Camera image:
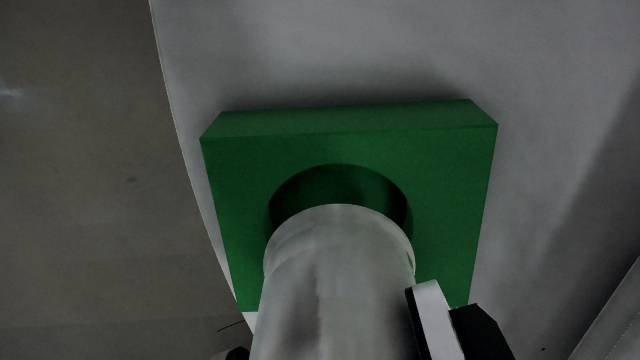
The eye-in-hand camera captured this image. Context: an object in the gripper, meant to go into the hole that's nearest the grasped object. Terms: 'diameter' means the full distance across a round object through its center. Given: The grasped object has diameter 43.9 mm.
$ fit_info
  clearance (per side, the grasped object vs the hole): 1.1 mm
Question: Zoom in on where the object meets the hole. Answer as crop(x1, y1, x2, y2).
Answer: crop(140, 20, 480, 360)
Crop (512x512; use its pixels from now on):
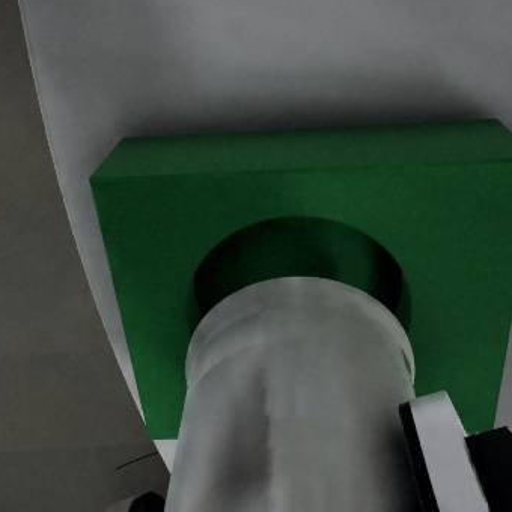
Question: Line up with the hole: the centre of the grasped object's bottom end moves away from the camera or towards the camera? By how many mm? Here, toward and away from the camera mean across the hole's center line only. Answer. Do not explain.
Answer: 6 mm towards
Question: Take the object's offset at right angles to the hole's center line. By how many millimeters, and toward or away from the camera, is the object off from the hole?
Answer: 6 mm away from the camera.
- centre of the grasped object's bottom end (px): x=299, y=367
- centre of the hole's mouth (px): x=297, y=317
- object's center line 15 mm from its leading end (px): x=300, y=426
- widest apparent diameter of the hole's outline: 226 px
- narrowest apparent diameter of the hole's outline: 185 px
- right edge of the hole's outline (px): x=411, y=315
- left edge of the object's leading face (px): x=188, y=369
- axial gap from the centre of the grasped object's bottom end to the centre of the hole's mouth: 8 mm
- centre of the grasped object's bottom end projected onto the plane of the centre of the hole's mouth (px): x=298, y=341
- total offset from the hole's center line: 6 mm
